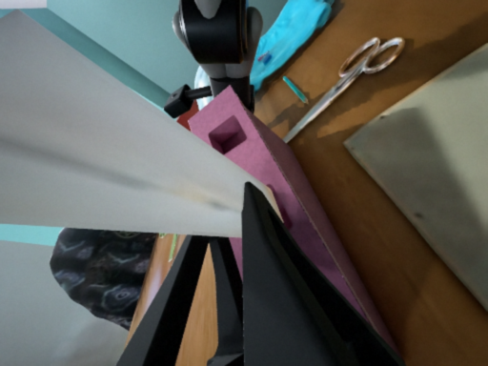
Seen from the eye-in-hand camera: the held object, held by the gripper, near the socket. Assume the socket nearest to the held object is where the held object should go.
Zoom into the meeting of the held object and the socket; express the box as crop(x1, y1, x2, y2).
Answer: crop(80, 80, 340, 340)
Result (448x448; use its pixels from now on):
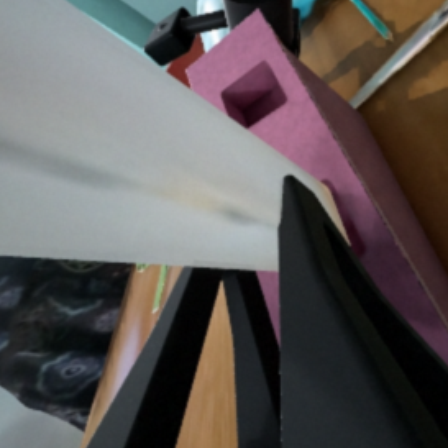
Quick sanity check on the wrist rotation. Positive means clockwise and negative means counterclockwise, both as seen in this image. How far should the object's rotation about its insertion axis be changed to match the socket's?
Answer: -5°
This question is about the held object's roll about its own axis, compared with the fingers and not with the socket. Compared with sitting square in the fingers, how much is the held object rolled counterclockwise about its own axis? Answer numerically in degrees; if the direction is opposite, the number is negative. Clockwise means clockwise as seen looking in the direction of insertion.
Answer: -1
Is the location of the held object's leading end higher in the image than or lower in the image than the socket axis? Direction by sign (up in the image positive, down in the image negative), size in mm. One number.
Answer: 0
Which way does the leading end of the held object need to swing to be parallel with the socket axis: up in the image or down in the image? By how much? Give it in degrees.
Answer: up, 2°
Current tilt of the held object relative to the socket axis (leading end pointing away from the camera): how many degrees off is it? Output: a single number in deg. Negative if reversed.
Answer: -6
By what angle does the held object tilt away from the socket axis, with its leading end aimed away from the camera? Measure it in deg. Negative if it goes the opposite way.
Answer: -6
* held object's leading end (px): [308, 228]
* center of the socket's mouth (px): [310, 230]
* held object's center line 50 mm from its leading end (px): [217, 194]
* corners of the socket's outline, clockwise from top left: [264, 212], [328, 175], [368, 252], [292, 288]
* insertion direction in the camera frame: [0.45, 0.26, 0.86]
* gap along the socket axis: 4 mm
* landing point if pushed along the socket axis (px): [311, 229]
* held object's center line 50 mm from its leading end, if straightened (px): [231, 207]
